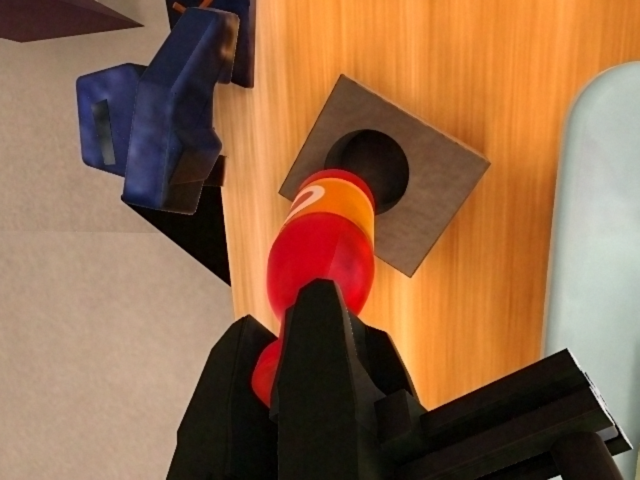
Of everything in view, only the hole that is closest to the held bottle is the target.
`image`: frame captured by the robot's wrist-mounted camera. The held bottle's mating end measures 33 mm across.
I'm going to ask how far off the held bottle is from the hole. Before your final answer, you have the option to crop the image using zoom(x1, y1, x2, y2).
zoom(190, 80, 450, 340)
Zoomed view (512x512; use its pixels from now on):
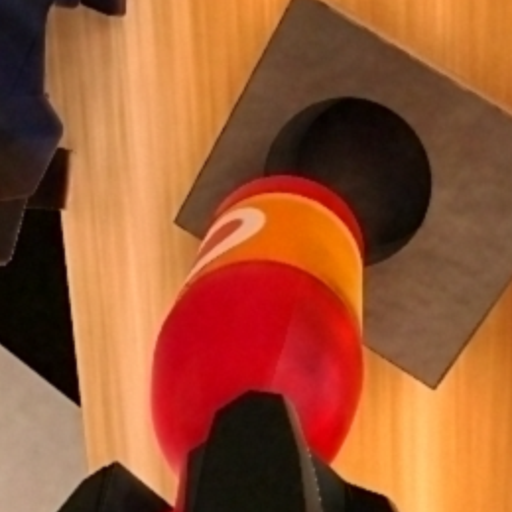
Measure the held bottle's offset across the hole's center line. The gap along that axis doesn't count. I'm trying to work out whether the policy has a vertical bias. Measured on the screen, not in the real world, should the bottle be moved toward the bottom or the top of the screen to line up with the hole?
Top
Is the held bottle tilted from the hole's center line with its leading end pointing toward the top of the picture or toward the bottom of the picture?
up
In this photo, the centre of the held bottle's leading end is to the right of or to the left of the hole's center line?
left
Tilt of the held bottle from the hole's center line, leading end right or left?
left
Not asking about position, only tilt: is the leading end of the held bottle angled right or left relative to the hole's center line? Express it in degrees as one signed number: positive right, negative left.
-10
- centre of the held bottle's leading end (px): (284, 249)
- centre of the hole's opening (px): (345, 184)
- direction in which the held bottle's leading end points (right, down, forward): [0.11, -0.42, 0.90]
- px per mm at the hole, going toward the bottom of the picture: 4.7
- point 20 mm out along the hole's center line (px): (325, 195)
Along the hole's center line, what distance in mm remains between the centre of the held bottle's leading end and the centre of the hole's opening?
Can't tell exactly when looking along the axis: roughly 4 to 25 mm. A side view would help.
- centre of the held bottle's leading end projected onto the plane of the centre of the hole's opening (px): (297, 241)
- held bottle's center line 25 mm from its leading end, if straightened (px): (250, 272)
